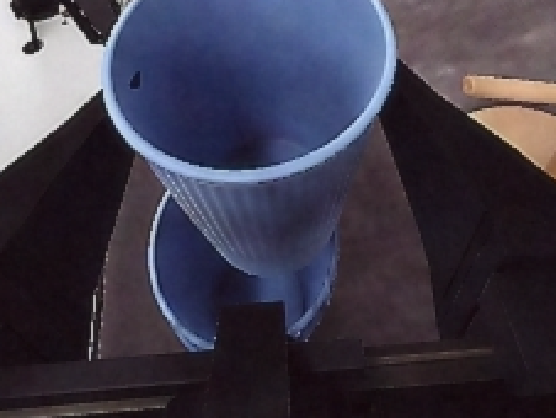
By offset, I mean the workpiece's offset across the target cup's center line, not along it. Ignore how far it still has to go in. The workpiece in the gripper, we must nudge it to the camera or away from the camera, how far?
To the camera, 3.2 mm.
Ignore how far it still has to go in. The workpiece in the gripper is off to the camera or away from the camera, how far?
Away from the camera, 3.2 mm.
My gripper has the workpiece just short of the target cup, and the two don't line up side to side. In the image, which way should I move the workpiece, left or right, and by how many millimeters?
Left, 13.3 mm
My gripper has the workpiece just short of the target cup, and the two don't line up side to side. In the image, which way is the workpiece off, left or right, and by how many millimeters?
Right, 13.3 mm
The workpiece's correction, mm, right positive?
-13.3 mm
